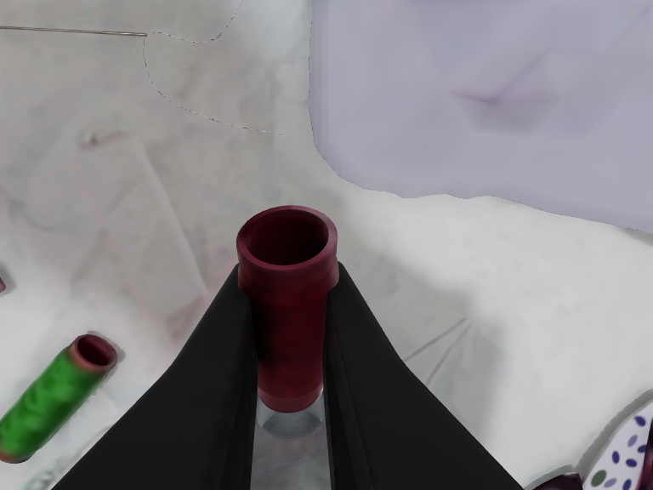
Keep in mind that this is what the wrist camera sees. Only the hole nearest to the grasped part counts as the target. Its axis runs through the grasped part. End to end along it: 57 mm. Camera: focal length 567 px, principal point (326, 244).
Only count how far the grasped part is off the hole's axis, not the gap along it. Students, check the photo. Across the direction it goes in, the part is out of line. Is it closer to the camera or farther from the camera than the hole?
Farther
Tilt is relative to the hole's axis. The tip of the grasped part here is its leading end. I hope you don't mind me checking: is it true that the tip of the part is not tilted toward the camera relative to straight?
Yes
